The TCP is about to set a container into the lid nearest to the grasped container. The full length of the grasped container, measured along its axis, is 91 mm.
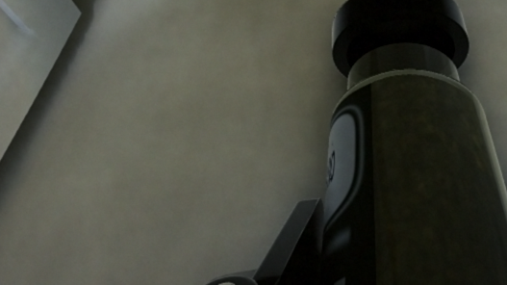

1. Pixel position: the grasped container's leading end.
(402, 82)

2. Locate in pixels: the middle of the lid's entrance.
(400, 54)

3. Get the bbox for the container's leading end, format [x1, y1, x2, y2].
[348, 42, 458, 117]

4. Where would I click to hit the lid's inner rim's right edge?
(455, 49)

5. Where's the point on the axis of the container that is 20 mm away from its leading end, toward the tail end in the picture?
(408, 141)

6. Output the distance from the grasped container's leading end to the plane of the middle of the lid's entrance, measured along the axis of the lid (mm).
8.3 mm

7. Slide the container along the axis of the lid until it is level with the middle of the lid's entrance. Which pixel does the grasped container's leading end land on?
(400, 60)

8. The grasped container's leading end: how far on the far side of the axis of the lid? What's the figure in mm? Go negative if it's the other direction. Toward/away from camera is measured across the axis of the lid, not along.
3.1

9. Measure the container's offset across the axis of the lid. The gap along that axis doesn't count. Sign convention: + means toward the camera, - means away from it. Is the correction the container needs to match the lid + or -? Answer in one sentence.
The correction is +.

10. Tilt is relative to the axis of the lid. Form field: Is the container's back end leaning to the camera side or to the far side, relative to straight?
The back end leans 9° to the camera side.

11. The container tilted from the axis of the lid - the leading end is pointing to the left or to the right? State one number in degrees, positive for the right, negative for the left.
1
